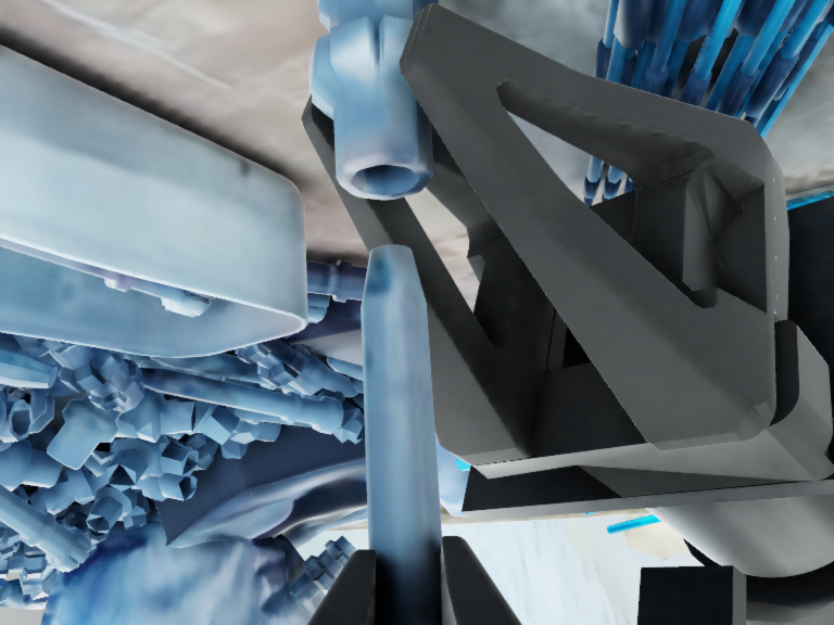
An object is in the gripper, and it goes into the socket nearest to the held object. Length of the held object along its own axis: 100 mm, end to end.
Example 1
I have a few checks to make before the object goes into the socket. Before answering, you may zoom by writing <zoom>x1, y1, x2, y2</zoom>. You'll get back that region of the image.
<zoom>200, 120, 620, 540</zoom>
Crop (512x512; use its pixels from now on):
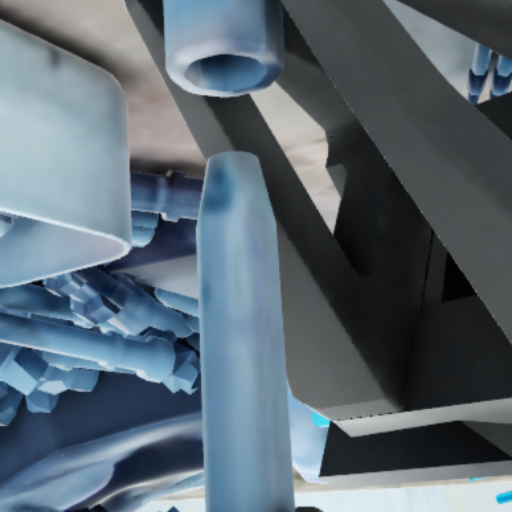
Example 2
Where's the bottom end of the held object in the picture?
(232, 160)
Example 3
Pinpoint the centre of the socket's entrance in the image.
(225, 73)
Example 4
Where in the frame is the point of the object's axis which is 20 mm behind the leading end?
(240, 308)
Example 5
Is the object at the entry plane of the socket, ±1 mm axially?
No
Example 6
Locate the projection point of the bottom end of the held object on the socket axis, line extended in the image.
(229, 140)
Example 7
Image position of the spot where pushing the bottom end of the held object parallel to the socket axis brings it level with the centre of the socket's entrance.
(229, 96)
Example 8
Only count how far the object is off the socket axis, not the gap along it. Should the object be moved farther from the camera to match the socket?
No
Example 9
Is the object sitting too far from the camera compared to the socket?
Yes
